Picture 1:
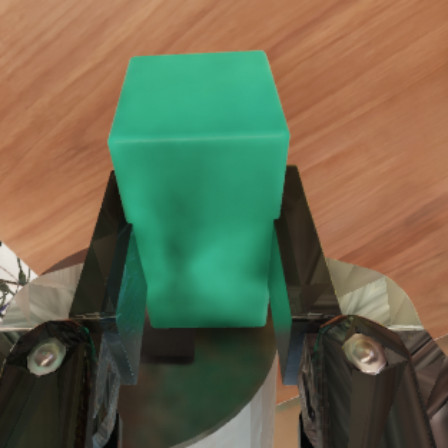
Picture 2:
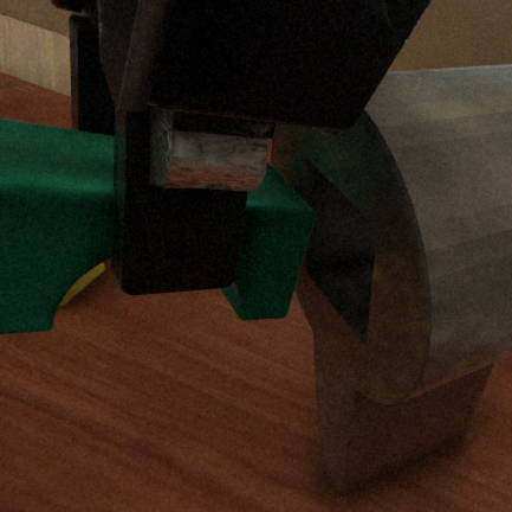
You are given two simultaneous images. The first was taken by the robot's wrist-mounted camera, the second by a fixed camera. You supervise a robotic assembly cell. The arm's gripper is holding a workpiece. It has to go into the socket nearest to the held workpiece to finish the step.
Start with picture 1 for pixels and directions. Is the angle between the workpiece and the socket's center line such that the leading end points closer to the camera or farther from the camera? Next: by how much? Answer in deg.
farther, 17°
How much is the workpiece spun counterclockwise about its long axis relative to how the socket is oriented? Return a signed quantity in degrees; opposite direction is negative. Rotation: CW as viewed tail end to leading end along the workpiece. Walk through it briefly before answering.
Across its leading end, its midline runs from (155, 278) to (259, 276)
Matched to the socket, that would run from (155, 277) to (259, 277)
So it's rolled about 1° counterclockwise
Final answer: 1
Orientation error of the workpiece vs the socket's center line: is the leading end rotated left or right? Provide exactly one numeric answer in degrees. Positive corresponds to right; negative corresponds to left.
2
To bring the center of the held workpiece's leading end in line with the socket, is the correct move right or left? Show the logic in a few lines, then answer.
Leading end at (206, 277), socket at (138, 311)
Gap along the axis ≈ 6.4 mm
Pushed straight in, it lands at (207, 295)
Its miss has a component of 70.5 px right
Scale that way ≈ 3.61 px/mm
Offset = 70.5 / 3.61 = 19.5 mm
Final answer: left
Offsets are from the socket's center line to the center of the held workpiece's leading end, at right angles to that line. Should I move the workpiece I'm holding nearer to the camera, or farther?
I should move it nearer.
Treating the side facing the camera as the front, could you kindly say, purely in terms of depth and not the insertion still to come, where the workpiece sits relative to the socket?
Behind it
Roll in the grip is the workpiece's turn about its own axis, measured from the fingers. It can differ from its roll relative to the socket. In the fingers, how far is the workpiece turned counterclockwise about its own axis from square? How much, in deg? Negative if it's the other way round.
1
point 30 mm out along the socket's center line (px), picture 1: (125, 216)
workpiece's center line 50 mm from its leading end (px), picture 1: (199, 132)
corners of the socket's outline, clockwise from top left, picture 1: (96, 271), (198, 271), (194, 364), (60, 363)
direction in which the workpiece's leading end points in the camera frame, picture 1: [0.06, 0.77, 0.64]
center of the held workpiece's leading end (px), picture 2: (277, 238)
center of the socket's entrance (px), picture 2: (336, 254)
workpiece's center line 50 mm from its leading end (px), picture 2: (31, 226)
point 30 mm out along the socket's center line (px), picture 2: (204, 286)
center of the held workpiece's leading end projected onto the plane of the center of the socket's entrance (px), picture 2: (301, 233)
